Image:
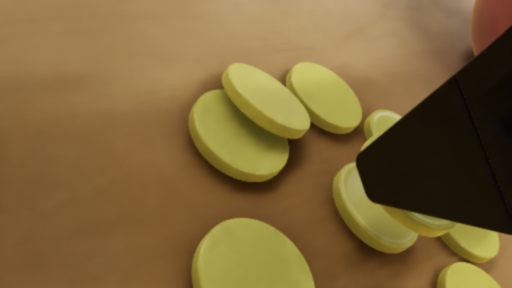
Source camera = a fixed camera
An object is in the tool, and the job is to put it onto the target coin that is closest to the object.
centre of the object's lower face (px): [405, 185]
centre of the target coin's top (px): [380, 202]
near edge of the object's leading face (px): [379, 206]
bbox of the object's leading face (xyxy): [358, 140, 449, 237]
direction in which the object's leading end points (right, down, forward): [-0.49, 0.60, 0.63]
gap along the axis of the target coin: 16.5 mm
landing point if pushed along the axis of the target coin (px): [362, 219]

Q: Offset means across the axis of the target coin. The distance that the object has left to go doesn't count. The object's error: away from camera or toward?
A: Toward the camera.

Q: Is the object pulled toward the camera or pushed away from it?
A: pulled

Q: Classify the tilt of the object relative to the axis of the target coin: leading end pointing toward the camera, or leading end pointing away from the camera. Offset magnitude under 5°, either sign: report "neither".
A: neither

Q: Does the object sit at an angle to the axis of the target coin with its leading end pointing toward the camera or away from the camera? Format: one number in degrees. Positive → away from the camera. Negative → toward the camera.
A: 0

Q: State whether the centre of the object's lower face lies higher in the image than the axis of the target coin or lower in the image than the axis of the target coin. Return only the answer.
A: lower

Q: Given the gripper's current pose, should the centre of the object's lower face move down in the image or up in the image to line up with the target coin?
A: up
